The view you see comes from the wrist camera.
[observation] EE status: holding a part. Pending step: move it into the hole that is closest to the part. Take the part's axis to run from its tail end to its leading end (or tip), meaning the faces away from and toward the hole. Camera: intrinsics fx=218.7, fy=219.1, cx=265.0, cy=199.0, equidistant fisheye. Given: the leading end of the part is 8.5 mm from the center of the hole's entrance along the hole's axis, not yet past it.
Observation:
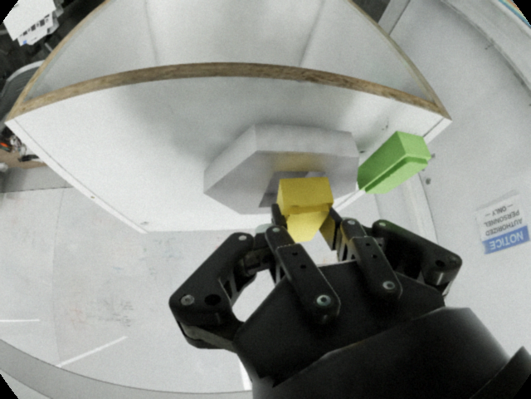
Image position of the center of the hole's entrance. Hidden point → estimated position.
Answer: (287, 192)
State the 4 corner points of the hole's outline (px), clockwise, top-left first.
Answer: (274, 171), (326, 172), (295, 206), (258, 207)
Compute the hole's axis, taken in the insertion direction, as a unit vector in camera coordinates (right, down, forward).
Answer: [-0.10, -0.93, 0.35]
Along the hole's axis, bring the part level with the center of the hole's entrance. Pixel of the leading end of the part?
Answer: (295, 191)
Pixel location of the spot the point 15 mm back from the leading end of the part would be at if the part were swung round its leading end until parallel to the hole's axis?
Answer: (299, 219)
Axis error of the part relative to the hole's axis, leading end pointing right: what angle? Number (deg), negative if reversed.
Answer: -1
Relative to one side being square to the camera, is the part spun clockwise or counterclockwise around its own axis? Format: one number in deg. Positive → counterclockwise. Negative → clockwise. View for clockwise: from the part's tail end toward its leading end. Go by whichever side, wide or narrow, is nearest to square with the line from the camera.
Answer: -13
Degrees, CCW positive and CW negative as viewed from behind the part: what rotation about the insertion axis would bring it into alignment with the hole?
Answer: -8°
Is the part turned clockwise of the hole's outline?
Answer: No.
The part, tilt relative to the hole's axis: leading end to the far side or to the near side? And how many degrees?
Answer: 8 deg to the far side
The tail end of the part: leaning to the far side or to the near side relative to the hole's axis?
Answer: Near side
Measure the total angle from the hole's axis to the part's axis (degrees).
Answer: 8
